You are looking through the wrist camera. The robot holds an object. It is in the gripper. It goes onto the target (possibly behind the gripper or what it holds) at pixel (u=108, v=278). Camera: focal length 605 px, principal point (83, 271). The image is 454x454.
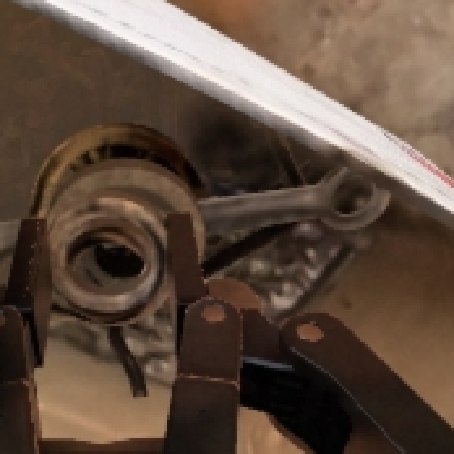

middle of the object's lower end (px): (108, 249)
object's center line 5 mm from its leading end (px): (108, 257)
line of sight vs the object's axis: 27°
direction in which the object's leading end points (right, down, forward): [0.05, -0.48, 0.88]
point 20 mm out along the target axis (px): (108, 312)
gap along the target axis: 16 mm
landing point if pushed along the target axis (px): (109, 225)
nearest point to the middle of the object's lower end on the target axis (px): (108, 305)
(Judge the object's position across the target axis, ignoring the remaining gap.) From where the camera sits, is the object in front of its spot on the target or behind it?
in front
